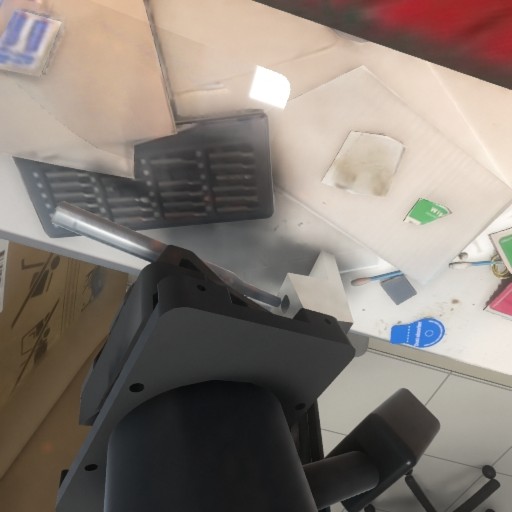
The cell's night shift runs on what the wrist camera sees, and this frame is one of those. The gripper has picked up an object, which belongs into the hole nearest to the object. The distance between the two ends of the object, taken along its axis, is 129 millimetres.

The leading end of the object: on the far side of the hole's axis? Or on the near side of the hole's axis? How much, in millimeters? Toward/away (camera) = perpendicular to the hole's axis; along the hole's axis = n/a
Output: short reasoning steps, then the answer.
Leading end at [279, 303], hole at [285, 304]
Gap along the axis ≈ 2.9 mm
Pushed straight in, it lands at [284, 303]
Its miss has a component of 1.2 px to the far side
Scale that way ≈ 0.74 px/mm
Offset = 1.2 / 0.74 = 1.6 mm
Final answer: 1.6 mm to the far side
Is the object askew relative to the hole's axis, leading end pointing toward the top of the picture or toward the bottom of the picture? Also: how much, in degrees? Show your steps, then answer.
Leading end at [279, 303]
50 mm back along its center line: [202, 271]
If it were straight, that would be at [197, 291]
The difference has a component of 20.3 px toward the top of the picture
At about 1.83 px/mm, that's 20.3 / 1.83 = 11.1 mm
Its tail end leans asin(11.1 / 50) = 13° that way, so its leading end points toward the bottom of the picture
Final answer: 13 degrees down
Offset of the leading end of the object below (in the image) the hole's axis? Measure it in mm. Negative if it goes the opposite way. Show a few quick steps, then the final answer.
Leading end at [279, 303], hole at [285, 304]
Gap along the axis ≈ 2.9 mm
Pushed straight in, it lands at [284, 303]
Its miss has a component of 0.3 px toward the top of the picture
Scale that way ≈ 1.7 px/mm
Offset = 0.3 / 1.7 = 0.2 mm
Final answer: -0.2
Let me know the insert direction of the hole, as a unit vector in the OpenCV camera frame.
[0.92, 0.17, 0.35]
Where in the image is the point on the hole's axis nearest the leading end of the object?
[280, 303]
